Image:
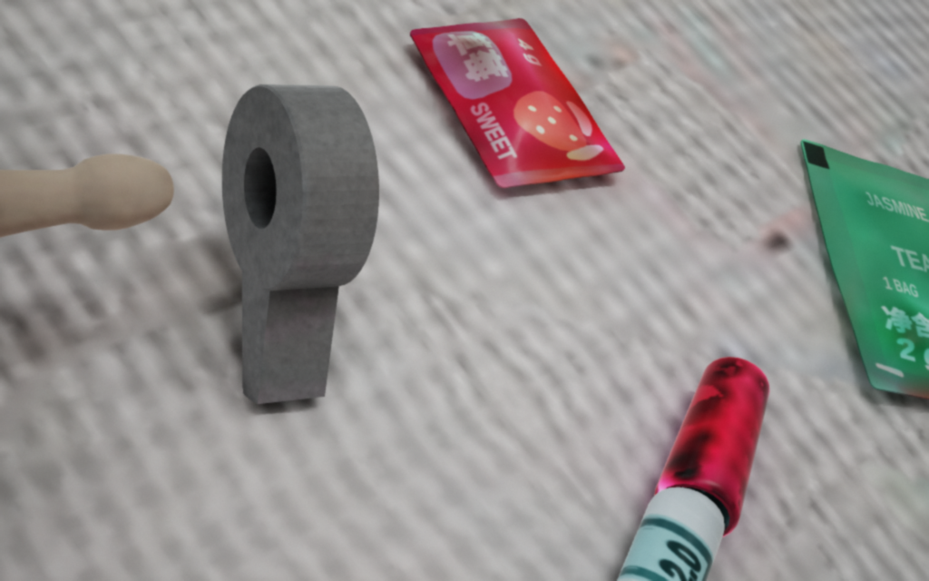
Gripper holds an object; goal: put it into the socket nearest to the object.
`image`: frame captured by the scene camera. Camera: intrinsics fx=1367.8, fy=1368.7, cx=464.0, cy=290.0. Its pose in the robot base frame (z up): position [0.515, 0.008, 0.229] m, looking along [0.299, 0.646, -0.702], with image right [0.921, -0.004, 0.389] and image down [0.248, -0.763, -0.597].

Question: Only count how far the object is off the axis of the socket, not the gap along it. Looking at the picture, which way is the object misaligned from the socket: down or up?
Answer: Up
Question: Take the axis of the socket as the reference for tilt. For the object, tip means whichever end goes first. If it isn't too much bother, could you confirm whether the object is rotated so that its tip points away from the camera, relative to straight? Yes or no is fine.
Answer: No
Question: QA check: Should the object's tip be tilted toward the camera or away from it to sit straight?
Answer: The tip should be tilted 4° away from the camera.
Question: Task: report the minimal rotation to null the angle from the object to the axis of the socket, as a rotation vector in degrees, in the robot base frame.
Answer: [-2, 5, -1]
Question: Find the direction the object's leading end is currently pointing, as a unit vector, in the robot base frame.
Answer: [0.92, 0.39, 0.10]
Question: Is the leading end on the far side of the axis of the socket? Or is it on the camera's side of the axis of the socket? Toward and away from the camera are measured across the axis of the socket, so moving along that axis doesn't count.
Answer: Camera's side
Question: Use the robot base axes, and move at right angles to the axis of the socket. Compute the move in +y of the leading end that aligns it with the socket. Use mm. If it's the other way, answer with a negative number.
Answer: +2
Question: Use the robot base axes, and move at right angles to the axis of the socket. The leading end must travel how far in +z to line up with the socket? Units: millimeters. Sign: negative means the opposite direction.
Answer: -3
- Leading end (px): (171,186)
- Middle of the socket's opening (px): (259,188)
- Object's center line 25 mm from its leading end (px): (29,199)
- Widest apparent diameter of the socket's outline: 81 px
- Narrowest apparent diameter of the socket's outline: 32 px
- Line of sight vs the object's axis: 74 deg
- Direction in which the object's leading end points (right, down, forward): [0.88, -0.13, 0.46]
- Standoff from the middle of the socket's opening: 19 mm
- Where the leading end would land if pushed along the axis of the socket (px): (267,184)
